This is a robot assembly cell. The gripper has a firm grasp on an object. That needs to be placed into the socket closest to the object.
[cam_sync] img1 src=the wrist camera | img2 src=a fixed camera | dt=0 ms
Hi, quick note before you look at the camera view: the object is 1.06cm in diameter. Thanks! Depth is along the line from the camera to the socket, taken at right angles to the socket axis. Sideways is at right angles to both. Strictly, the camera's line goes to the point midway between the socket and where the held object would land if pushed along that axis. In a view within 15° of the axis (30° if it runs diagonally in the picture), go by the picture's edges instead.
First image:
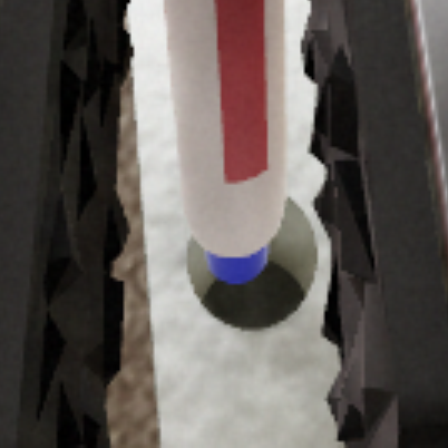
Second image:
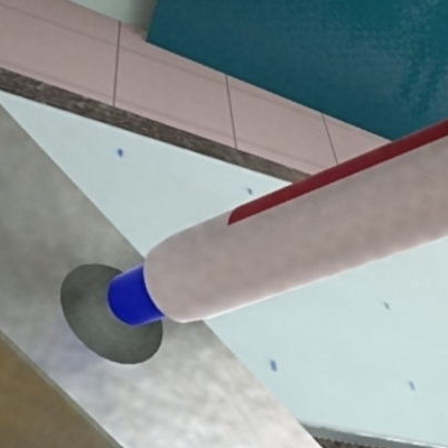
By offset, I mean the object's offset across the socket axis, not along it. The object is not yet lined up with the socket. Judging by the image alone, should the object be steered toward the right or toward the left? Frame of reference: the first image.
Toward the right
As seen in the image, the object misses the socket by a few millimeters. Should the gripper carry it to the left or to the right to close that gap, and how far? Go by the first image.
To the right, 2 mm
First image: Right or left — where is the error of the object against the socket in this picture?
Left
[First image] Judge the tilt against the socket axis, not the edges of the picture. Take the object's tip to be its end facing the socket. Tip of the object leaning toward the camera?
Yes
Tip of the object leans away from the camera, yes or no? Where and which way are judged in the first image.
No
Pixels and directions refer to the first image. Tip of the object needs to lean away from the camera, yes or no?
Yes
